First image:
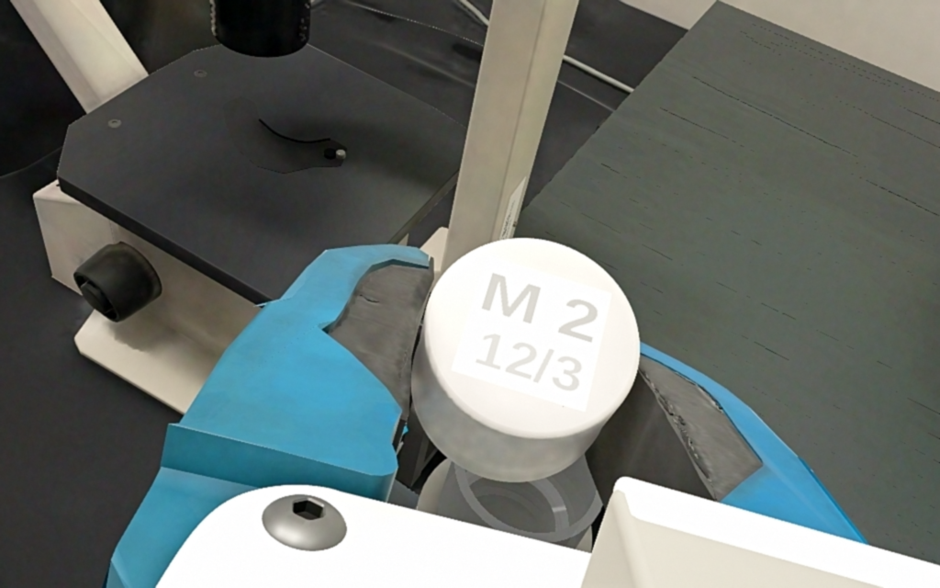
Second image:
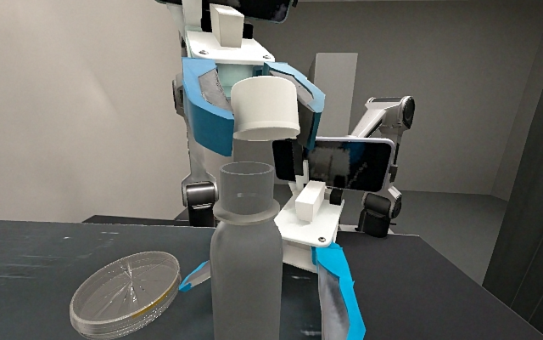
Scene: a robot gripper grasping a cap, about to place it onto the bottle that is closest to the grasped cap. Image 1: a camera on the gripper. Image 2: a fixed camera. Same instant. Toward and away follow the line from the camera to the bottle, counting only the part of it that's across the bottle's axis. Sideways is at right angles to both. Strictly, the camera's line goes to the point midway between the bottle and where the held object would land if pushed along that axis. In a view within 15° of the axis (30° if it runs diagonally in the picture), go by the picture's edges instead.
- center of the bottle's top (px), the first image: (531, 468)
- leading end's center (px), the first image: (509, 383)
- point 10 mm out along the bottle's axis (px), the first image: (542, 444)
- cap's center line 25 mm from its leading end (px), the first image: (532, 335)
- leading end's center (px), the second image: (265, 135)
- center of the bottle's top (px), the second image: (247, 167)
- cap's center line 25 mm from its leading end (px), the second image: (263, 94)
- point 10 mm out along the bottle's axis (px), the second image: (246, 152)
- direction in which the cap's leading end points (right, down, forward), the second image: [0.05, 1.00, -0.01]
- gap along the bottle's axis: 20.9 mm
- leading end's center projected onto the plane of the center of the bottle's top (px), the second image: (265, 168)
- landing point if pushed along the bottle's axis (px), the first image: (489, 436)
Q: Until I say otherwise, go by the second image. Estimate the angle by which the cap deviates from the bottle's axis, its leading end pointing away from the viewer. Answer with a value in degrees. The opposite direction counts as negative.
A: -16
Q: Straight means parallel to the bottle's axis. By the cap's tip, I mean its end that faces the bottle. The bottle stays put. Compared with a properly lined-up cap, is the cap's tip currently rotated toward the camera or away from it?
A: The tip is rotated 16° toward the camera.
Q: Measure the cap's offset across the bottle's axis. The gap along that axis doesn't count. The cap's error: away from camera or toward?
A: Toward the camera.
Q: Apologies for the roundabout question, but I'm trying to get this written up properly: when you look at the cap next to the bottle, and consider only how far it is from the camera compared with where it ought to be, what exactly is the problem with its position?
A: It's too close to the camera
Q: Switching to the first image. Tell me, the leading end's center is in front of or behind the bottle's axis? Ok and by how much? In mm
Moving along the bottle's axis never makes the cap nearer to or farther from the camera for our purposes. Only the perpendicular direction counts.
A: behind, 3.2 mm
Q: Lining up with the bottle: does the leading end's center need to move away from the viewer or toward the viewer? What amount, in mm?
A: toward, 3.2 mm
